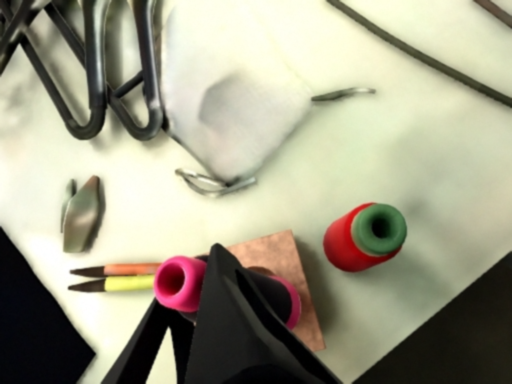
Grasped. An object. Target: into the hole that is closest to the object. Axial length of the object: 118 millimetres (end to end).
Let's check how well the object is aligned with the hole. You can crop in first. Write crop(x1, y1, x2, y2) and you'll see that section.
crop(170, 74, 480, 384)
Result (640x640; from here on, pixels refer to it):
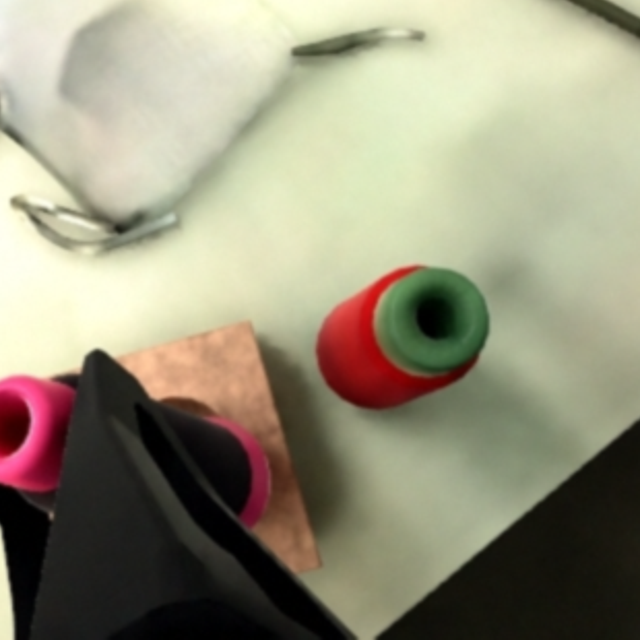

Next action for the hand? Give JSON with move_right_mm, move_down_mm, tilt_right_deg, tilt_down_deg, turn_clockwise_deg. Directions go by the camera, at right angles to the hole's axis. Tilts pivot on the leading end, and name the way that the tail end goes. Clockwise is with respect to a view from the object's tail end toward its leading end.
{"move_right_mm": -13.4, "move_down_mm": -7.0, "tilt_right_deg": 16, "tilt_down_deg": 9, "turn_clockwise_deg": 0}
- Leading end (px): [211, 481]
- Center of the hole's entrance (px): [175, 456]
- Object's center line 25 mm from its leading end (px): [181, 474]
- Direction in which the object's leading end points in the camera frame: [0.39, 0.37, 0.84]
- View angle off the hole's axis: 8.0 degrees
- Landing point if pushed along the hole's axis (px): [214, 477]
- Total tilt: 18.6 degrees
